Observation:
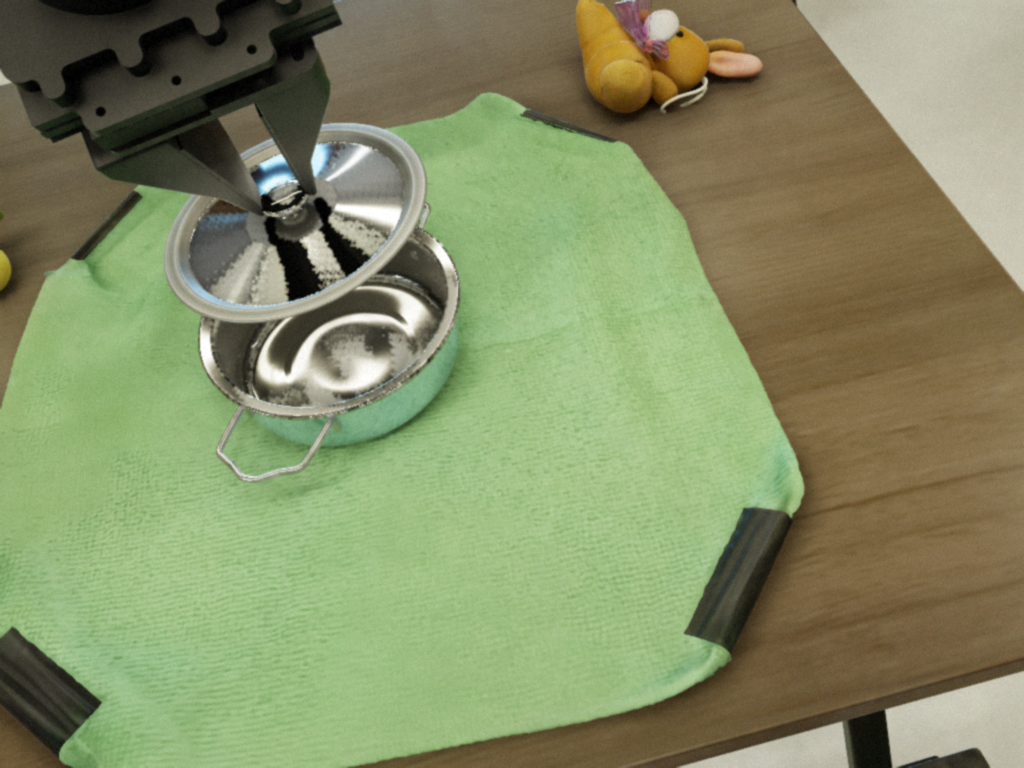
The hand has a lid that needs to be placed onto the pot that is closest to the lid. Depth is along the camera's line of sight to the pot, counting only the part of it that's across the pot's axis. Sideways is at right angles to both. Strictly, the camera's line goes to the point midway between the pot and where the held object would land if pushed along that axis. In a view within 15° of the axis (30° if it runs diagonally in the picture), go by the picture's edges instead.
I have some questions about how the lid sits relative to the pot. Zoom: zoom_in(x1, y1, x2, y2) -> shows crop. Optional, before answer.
zoom_in(20, 180, 510, 670)
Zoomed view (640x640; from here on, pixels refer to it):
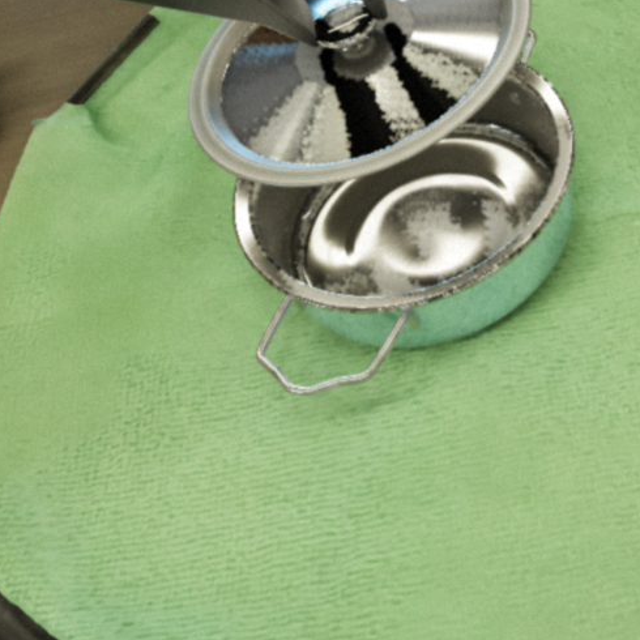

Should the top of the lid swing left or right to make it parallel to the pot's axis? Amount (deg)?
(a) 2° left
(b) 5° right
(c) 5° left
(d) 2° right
b

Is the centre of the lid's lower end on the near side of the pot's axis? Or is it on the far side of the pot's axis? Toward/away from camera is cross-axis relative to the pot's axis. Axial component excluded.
Far side

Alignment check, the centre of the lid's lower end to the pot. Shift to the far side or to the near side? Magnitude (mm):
15.9 mm to the near side

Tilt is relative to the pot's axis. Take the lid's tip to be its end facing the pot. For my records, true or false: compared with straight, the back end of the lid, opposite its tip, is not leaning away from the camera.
False

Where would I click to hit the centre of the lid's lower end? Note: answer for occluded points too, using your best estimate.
[360, 51]

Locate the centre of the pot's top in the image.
[402, 165]

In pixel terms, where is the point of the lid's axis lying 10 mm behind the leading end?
[345, 24]

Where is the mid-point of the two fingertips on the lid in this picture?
[340, 13]

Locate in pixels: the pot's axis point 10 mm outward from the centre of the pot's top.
[391, 141]

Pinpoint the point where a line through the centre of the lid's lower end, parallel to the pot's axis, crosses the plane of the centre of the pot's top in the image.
[394, 126]
